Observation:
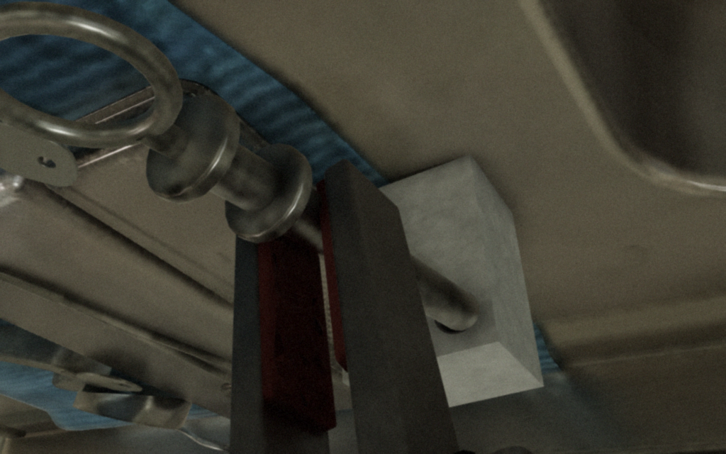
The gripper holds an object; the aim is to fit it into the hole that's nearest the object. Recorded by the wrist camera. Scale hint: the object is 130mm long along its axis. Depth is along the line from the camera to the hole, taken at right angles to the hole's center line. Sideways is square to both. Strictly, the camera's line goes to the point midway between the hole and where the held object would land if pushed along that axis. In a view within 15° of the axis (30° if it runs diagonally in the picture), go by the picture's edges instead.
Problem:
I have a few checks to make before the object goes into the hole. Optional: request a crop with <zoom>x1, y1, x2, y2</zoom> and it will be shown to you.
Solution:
<zoom>410, 220, 570, 380</zoom>
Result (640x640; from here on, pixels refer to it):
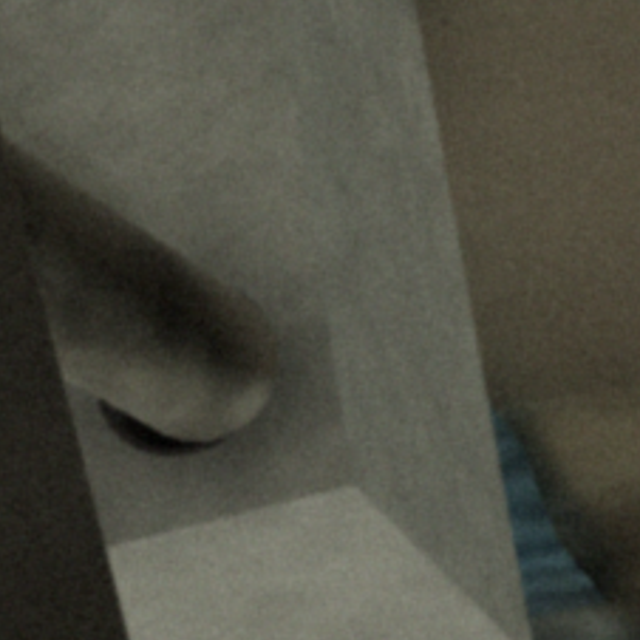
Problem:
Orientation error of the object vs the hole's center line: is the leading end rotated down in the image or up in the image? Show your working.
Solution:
Leading end at x=216, y=372
20 mm back along its center line: x=58, y=279
If it were straight, that would be at x=81, y=241
The difference has a component of 42.9 px down in the image
At about 17.16 px/mm, that's 42.9 / 17.16 = 2.5 mm
Its rear end leans asin(2.5 / 20) = 7° that way, so its leading end points up in the image
=> up
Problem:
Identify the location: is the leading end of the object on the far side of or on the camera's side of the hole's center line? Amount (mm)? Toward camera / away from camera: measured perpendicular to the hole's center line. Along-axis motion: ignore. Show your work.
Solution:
Leading end at x=216, y=372, hole at x=184, y=367
Gap along the axis ≈ 4.9 mm
Pushed straight in, it lands at x=245, y=400
Its miss has a component of 67.2 px towards the camera
Scale that way ≈ 13.18 px/mm
Offset = 67.2 / 13.18 = 5.1 mm
=> 5.1 mm to the camera's side
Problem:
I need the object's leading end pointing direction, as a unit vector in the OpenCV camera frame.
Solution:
[0.56, 0.36, 0.75]
